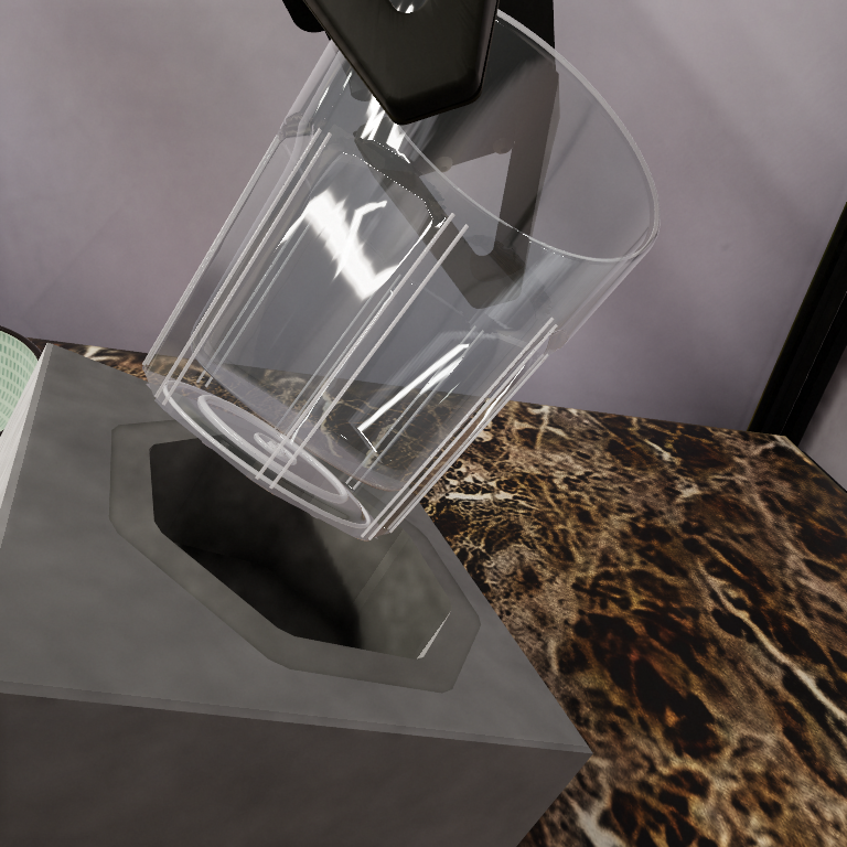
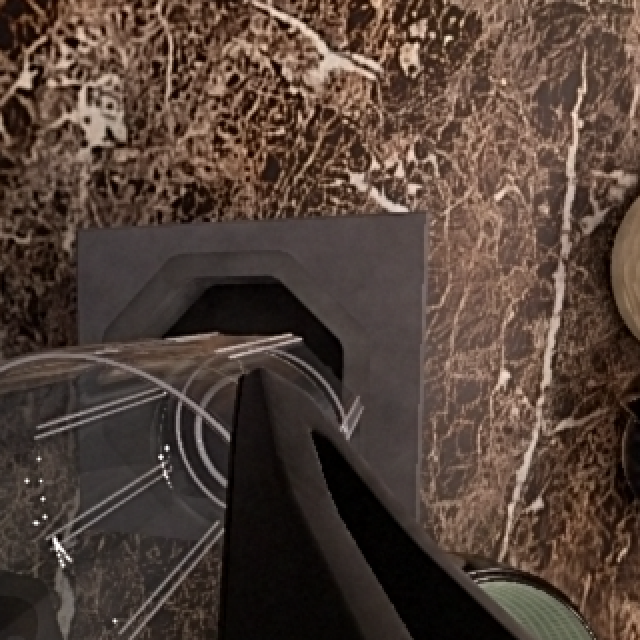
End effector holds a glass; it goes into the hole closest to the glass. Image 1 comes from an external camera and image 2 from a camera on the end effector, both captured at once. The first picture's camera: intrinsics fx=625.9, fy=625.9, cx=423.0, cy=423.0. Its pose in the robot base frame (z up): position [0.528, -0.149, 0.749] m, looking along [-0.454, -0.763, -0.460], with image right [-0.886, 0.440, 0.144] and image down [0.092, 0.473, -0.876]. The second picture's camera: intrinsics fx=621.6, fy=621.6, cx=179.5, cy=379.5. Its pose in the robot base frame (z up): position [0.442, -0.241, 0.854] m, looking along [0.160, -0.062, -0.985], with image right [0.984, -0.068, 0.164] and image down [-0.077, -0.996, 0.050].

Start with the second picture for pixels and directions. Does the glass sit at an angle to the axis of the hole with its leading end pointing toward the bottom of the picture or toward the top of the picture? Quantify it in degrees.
up, 8.0°
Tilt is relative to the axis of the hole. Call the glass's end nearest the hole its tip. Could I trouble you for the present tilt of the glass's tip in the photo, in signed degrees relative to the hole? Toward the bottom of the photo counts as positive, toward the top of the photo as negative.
-8.0°
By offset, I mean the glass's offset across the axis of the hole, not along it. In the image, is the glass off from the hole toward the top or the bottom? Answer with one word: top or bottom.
bottom
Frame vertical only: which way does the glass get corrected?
Toward the top
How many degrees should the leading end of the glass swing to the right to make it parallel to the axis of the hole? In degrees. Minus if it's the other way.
-9.2
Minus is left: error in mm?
11.9 mm
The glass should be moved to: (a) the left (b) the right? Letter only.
a
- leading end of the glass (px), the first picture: [270, 455]
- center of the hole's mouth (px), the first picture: [310, 530]
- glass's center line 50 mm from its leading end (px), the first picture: [399, 280]
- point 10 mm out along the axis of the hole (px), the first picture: [332, 495]
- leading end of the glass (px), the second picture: [257, 435]
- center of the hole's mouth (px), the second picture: [226, 389]
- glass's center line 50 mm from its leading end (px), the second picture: [184, 497]
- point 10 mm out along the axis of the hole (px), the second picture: [219, 392]
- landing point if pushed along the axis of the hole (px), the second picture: [262, 431]
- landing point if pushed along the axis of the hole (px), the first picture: [253, 484]
